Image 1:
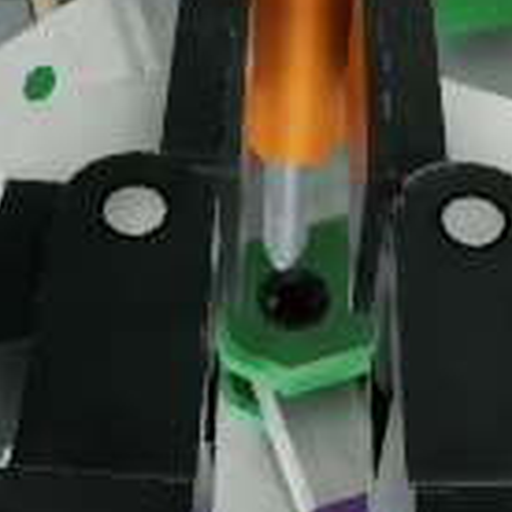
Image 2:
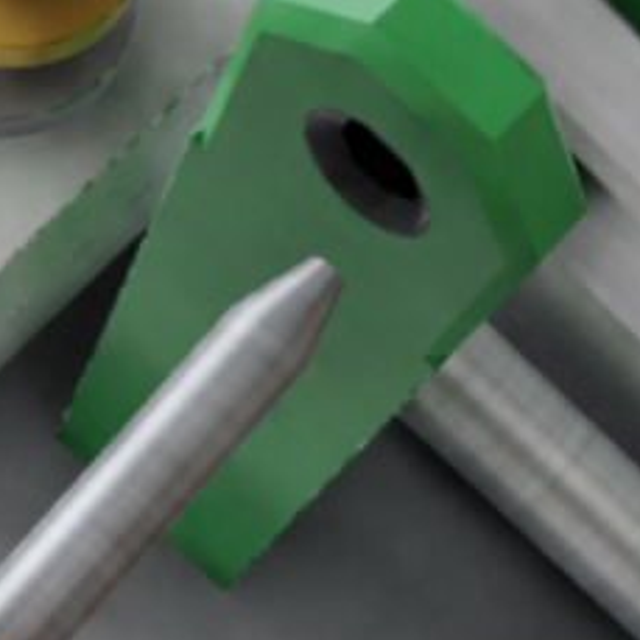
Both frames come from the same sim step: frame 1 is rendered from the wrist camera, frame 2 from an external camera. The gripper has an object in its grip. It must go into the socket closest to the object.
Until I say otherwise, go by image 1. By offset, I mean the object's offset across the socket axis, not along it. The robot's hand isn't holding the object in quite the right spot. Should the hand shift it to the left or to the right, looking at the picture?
It should shift it to the right.
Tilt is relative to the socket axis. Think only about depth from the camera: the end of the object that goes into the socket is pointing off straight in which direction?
Toward the camera
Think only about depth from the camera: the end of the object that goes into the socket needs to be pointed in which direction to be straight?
Away from the camera
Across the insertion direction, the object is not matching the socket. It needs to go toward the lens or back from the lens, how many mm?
Toward the lens, 2.2 mm.
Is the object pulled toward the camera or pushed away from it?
pushed
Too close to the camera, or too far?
Too far.
